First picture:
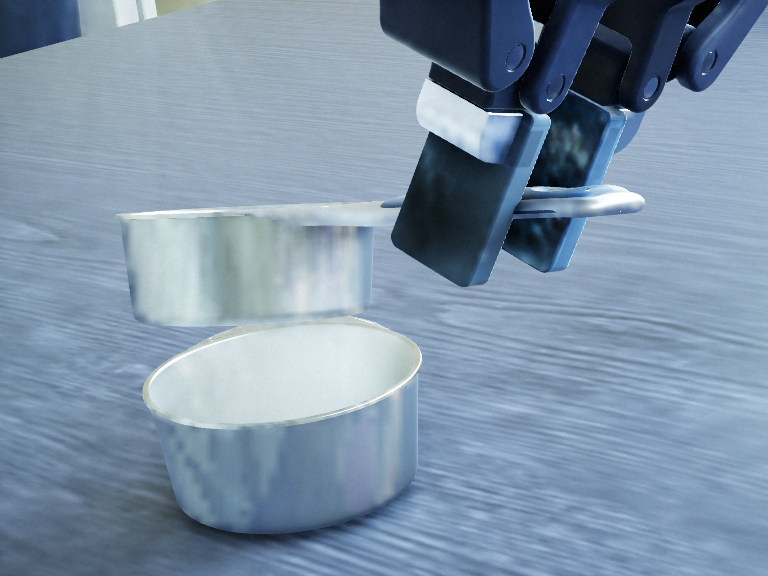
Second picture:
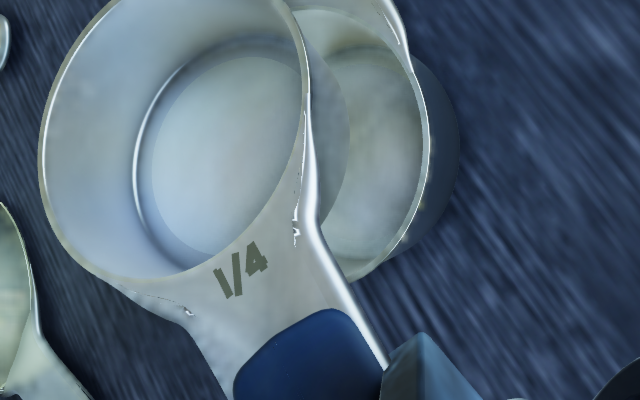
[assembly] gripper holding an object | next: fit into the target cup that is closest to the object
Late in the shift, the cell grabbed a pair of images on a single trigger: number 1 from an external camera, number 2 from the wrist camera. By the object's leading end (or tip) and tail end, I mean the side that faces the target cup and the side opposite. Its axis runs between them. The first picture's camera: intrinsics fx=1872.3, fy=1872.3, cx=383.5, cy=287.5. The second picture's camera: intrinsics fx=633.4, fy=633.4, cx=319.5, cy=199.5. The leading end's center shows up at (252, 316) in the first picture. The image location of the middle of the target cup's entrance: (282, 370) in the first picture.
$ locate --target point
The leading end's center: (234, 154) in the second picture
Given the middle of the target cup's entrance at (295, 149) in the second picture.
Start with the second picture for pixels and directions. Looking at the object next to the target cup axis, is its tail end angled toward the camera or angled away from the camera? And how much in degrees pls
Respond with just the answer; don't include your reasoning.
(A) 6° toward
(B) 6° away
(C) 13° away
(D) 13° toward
A

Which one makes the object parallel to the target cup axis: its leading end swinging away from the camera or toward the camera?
Toward
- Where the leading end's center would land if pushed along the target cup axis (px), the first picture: (261, 376)
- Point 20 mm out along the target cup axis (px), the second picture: (238, 145)
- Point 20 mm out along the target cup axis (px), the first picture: (271, 289)
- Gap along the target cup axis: 15.0 mm
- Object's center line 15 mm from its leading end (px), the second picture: (192, 134)
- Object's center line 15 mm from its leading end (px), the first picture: (249, 251)
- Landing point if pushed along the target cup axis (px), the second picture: (277, 156)
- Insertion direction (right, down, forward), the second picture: [0.54, -0.03, 0.84]

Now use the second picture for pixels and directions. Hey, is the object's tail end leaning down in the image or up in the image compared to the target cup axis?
Up

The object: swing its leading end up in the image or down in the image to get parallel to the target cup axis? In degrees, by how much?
Up, 14°

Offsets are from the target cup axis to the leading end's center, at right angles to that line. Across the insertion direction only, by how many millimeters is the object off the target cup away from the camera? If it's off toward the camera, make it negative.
+5.1 mm

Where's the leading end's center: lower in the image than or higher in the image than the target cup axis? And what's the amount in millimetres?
Lower, 1.9 mm

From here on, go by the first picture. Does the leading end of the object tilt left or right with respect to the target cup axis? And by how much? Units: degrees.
Left, 5°

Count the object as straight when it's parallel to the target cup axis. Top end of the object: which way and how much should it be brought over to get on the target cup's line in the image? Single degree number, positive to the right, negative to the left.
-5°
